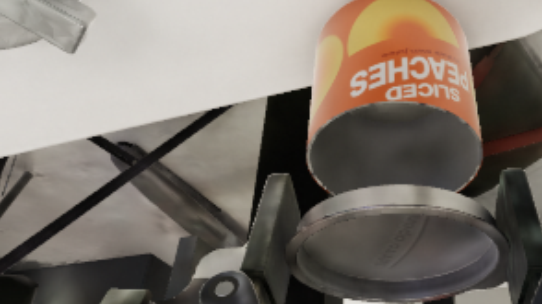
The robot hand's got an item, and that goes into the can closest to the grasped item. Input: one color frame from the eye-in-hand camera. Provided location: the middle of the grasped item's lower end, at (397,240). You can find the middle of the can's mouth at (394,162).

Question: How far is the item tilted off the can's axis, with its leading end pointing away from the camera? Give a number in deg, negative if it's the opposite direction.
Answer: -1
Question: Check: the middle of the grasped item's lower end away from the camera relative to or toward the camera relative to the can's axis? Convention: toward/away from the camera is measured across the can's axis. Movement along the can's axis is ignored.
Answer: Toward
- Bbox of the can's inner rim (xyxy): [310, 102, 478, 207]
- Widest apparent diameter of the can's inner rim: 168 px
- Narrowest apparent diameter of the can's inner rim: 104 px
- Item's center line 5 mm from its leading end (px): (397,255)
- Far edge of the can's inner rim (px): (396,207)
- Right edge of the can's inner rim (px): (479,160)
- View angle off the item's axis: 63°
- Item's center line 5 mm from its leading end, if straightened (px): (397,255)
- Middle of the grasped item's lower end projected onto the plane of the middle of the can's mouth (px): (394,143)
